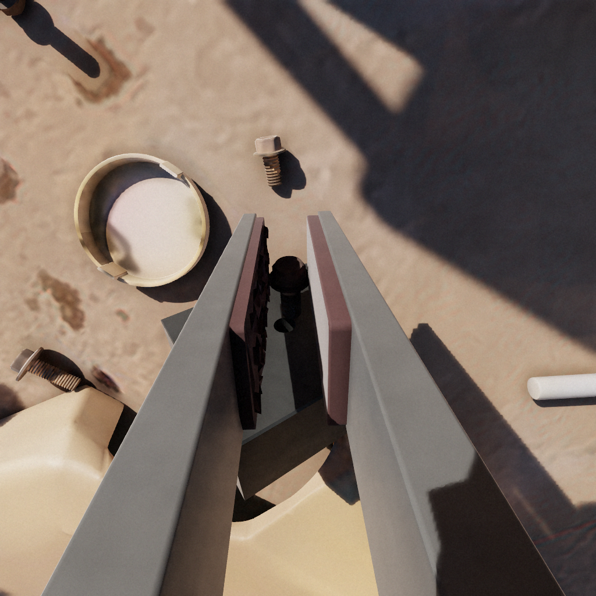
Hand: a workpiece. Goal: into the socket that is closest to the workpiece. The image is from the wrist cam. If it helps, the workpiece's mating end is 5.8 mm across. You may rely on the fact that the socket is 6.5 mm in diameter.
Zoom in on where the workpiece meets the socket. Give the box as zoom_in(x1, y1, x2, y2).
zoom_in(220, 220, 340, 340)
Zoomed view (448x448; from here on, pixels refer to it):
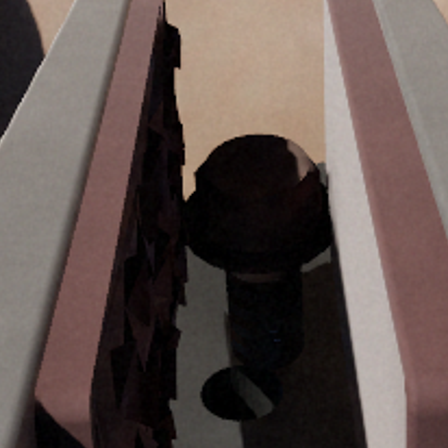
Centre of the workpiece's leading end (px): (268, 348)
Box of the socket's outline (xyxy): [200, 365, 282, 421]
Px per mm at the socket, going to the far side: 8.6
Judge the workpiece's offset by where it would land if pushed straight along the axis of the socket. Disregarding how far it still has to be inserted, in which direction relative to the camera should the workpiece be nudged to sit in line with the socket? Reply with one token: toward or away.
toward
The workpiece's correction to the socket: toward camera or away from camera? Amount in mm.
Toward camera, 2.2 mm.
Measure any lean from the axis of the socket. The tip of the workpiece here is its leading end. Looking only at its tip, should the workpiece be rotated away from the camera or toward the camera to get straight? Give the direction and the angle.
Toward the camera, 4°
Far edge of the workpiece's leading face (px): (266, 323)
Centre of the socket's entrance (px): (241, 392)
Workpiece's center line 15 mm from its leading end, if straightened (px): (259, 192)
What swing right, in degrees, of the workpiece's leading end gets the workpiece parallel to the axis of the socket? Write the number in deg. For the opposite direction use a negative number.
0
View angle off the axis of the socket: 47 deg
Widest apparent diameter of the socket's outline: 82 px
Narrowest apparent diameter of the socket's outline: 55 px
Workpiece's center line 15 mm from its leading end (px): (259, 201)
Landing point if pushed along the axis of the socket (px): (269, 372)
